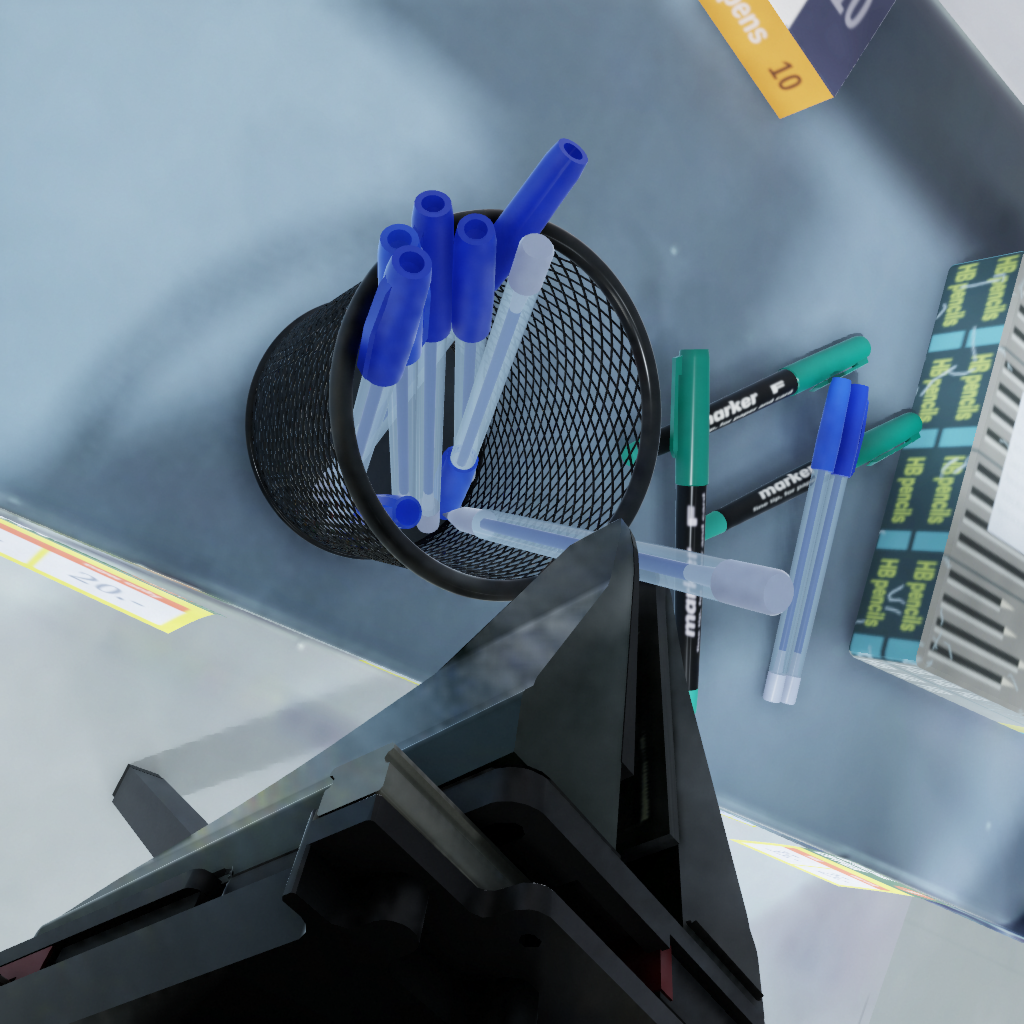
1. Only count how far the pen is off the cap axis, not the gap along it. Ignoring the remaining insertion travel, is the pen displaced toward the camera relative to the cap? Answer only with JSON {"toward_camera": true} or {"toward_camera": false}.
{"toward_camera": false}
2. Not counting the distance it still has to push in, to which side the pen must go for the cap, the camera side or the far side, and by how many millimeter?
To the camera side, 3.2 mm.
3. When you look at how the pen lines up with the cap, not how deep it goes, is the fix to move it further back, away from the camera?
No
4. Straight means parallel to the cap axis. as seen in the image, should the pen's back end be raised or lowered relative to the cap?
it should be raised.
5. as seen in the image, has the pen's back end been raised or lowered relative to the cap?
it's been lowered.
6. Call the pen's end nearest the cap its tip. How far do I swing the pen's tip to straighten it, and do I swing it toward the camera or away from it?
4°, toward the camera
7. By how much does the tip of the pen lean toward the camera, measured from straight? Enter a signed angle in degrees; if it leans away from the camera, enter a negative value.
-4°
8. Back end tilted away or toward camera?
toward
